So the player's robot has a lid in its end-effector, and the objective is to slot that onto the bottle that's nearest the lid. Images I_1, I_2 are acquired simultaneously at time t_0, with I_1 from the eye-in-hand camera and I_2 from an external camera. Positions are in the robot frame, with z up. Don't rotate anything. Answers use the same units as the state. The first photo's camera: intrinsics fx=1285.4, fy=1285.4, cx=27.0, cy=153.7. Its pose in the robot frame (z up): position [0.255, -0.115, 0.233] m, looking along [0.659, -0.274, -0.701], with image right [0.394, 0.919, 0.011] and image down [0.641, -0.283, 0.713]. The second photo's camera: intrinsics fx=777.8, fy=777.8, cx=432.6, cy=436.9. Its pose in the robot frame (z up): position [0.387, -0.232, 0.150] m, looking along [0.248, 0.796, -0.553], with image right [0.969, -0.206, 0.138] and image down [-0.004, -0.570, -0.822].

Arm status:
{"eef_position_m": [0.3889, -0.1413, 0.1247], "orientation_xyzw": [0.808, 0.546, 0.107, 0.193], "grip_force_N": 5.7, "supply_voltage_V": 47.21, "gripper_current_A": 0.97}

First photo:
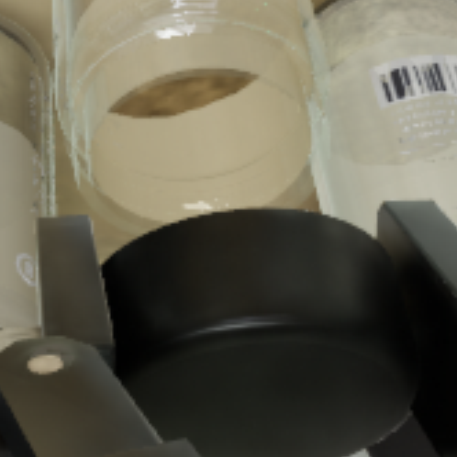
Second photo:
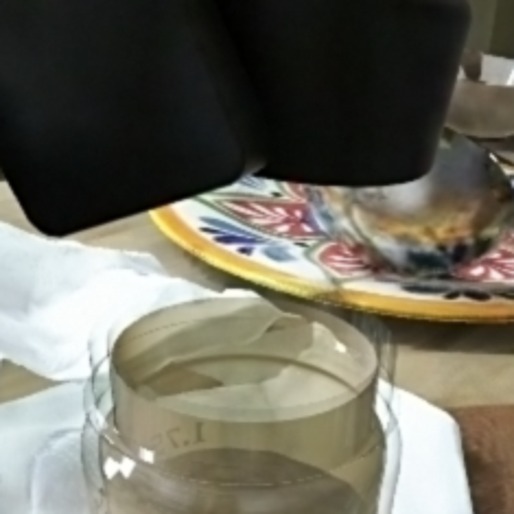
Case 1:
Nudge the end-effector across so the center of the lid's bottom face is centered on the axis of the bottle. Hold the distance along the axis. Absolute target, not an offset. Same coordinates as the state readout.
[0.3888, -0.1432, 0.1247]

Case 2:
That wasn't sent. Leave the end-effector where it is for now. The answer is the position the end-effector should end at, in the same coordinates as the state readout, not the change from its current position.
[0.3889, -0.1413, 0.1247]

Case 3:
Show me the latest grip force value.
5.7 N
